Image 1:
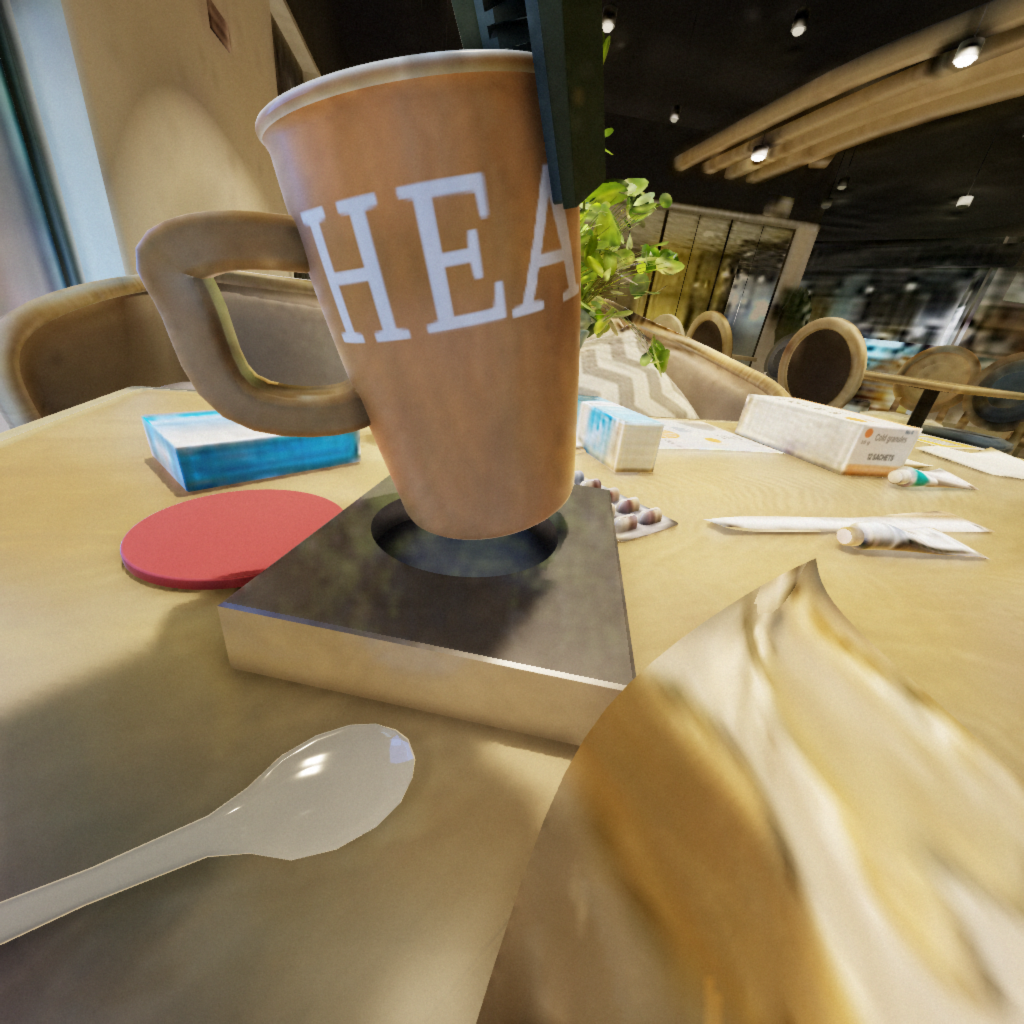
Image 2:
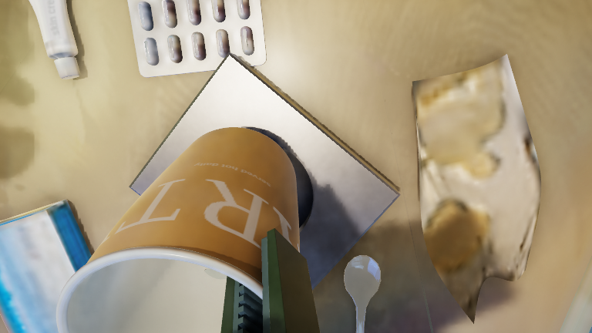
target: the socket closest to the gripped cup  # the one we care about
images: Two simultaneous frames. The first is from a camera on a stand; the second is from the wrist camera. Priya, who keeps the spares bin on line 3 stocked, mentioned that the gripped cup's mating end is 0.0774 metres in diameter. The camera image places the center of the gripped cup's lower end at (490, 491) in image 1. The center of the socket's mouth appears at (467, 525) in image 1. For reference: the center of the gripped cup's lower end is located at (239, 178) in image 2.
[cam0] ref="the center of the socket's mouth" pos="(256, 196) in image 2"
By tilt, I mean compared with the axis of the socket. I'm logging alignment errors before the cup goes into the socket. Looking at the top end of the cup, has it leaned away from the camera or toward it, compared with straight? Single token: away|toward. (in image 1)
toward
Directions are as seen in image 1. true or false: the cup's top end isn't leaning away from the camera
true
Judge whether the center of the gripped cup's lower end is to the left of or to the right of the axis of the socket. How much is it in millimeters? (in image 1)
8.6 mm right
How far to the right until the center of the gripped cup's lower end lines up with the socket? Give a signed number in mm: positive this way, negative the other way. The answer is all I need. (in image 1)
-8.6
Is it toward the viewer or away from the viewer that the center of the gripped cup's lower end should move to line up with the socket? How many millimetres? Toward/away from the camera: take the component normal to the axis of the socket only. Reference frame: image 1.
15.6 mm toward
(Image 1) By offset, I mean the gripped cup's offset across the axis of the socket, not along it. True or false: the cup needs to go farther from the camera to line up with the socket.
False
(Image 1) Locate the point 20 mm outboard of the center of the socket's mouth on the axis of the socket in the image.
(470, 481)
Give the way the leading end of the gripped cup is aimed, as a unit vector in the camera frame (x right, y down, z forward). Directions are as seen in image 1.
[0.13, 0.83, 0.55]
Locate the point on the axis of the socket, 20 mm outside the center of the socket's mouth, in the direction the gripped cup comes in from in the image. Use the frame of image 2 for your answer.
(251, 205)
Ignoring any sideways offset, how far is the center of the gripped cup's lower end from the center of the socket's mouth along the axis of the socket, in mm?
10.2 mm
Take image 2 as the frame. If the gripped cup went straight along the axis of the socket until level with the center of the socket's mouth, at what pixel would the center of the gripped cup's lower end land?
(242, 175)
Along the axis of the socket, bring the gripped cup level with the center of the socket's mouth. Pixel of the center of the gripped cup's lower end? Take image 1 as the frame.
(488, 511)
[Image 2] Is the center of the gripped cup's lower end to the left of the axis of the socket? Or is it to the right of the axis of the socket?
Left
